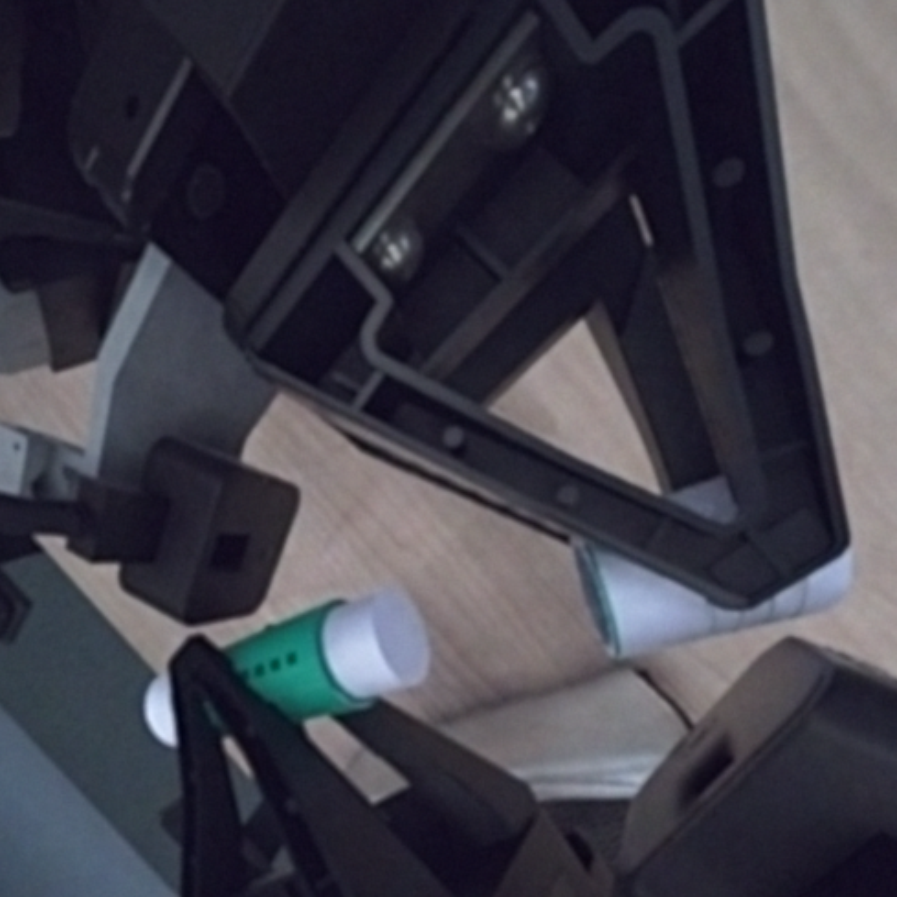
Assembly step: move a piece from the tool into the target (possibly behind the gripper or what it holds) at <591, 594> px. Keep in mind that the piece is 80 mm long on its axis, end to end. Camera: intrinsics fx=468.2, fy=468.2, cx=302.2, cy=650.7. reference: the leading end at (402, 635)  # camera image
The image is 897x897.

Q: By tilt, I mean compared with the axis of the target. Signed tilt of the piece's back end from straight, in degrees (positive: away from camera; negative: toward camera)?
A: +15°
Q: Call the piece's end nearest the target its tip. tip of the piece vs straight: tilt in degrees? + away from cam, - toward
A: -15°
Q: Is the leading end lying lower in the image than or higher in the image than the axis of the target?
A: higher
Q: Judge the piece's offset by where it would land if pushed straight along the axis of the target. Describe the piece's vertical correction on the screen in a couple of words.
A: Move it down
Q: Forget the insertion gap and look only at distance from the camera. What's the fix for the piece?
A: Move it away from the camera.
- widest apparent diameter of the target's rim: 117 px
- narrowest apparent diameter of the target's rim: 15 px
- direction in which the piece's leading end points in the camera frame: [0.72, -0.26, -0.65]
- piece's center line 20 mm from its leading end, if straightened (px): (313, 661)
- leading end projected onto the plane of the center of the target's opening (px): (594, 577)
